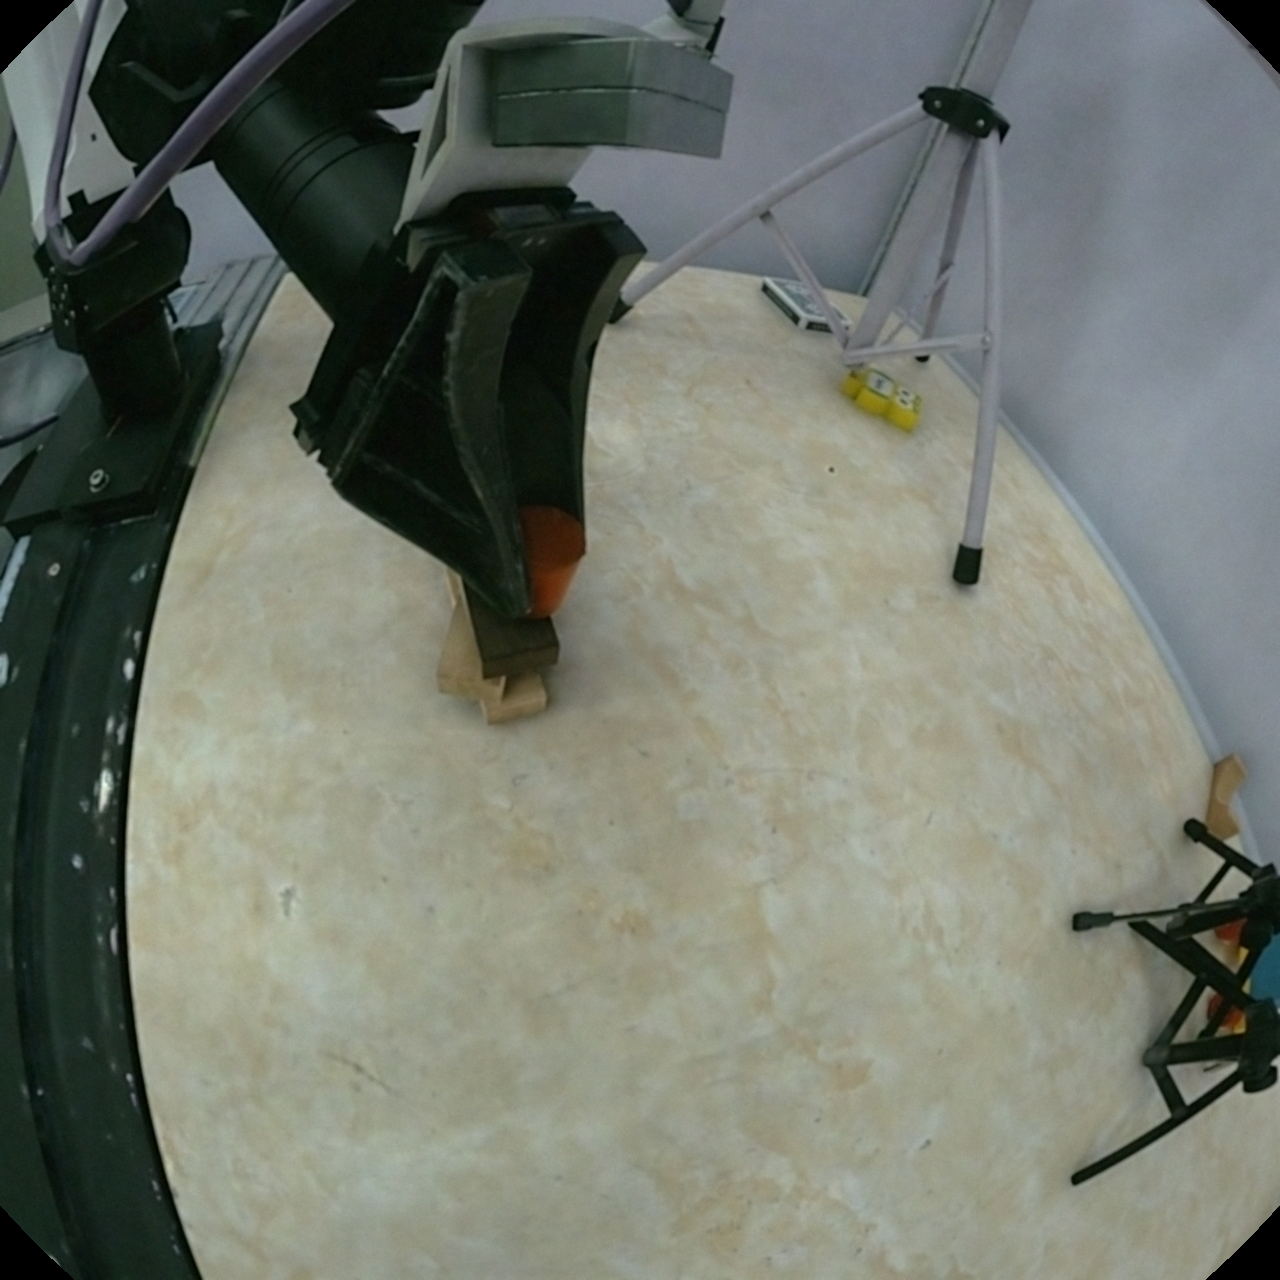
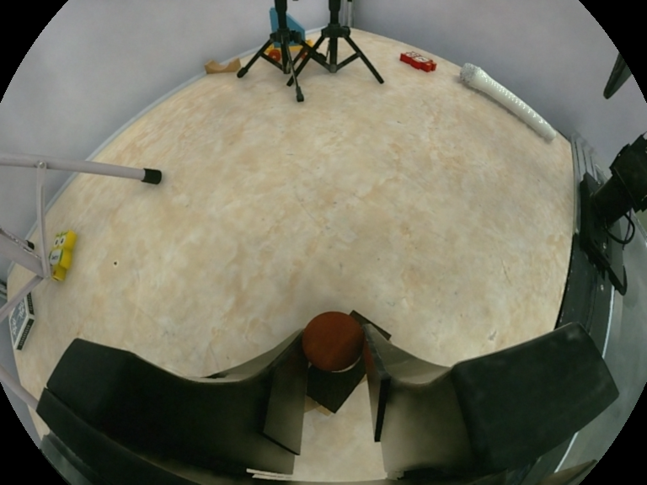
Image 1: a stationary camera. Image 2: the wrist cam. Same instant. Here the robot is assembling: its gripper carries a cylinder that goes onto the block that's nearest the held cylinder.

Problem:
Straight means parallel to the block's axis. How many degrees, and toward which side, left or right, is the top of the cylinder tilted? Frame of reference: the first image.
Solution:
9.0 degrees, right

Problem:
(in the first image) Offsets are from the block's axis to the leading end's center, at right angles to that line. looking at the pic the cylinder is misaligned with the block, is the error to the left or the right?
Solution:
to the right

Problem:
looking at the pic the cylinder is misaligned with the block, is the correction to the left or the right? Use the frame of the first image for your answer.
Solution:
to the left

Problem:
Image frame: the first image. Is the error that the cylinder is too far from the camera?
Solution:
No

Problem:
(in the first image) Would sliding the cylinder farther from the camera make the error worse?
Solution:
No

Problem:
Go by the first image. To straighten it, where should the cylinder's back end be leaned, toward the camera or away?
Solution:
It should be leaned toward the camera.

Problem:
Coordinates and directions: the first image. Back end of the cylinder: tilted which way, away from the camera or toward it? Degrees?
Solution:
Away from the camera, 2.1°
